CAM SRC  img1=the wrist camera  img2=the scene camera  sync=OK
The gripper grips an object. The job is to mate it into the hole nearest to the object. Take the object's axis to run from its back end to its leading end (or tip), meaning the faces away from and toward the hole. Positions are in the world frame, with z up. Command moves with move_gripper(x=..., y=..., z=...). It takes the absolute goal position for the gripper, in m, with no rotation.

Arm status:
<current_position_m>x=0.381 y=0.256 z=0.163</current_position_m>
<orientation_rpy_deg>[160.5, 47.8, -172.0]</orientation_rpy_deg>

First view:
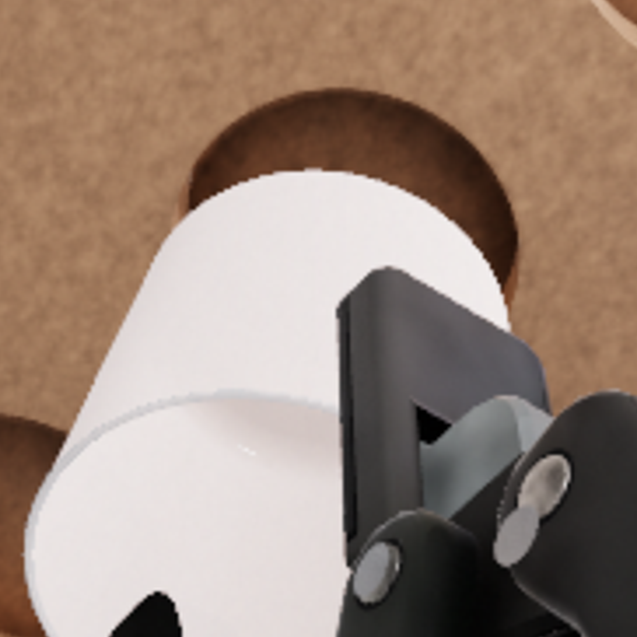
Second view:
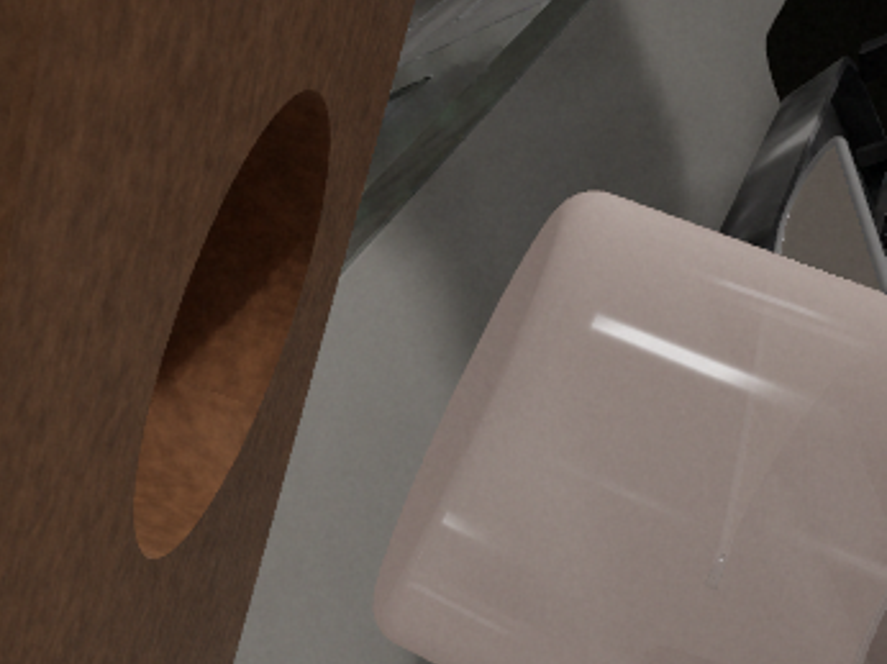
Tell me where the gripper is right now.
x=0.381 y=0.256 z=0.163
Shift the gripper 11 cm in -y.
move_gripper(x=0.381, y=0.146, z=0.163)
